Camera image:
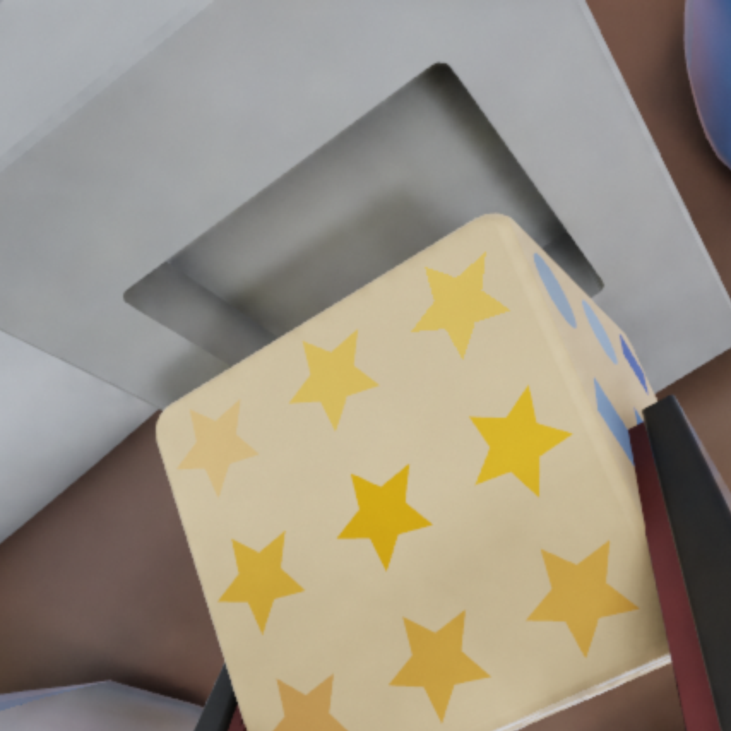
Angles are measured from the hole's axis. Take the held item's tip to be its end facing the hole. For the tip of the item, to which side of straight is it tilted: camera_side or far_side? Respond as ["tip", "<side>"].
["tip", "camera_side"]

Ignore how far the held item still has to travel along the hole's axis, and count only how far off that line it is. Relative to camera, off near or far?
Far

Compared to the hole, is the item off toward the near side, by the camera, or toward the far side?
Toward the far side, 1.0 mm.

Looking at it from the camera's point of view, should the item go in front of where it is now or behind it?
front
